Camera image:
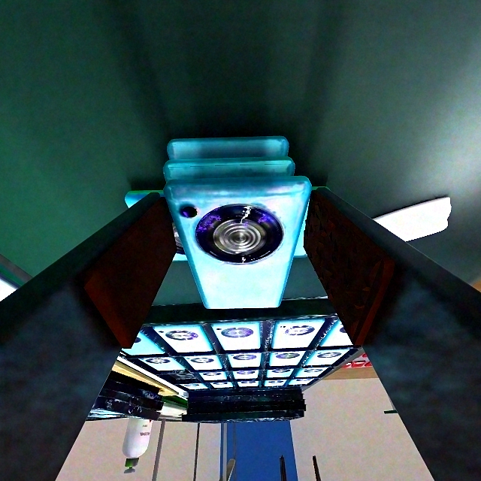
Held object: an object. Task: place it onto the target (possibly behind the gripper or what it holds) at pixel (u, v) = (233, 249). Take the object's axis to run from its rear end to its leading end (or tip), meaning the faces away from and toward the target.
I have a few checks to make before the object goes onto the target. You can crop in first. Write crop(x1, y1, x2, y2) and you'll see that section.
crop(140, 100, 440, 400)
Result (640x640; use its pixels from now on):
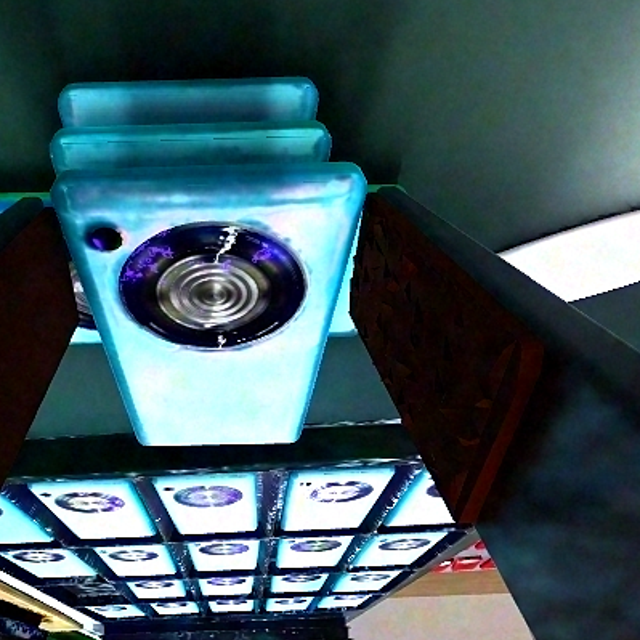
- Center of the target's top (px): [200, 318]
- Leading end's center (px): [214, 339]
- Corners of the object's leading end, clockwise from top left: [50, 166], [366, 157], [297, 426], [139, 430]
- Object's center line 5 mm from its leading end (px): [215, 355]
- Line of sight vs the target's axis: 51 degrees
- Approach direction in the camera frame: [-0.03, -0.75, 0.66]
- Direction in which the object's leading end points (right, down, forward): [-0.01, -0.75, 0.66]
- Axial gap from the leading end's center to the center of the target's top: 7 mm
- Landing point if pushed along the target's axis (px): [214, 317]
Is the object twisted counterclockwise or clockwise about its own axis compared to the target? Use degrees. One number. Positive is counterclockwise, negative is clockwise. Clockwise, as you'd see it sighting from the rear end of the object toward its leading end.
0
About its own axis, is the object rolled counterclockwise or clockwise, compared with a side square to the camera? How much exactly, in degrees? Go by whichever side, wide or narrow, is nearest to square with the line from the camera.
Counterclockwise, 1 degree
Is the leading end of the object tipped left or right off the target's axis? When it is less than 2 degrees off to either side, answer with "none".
none
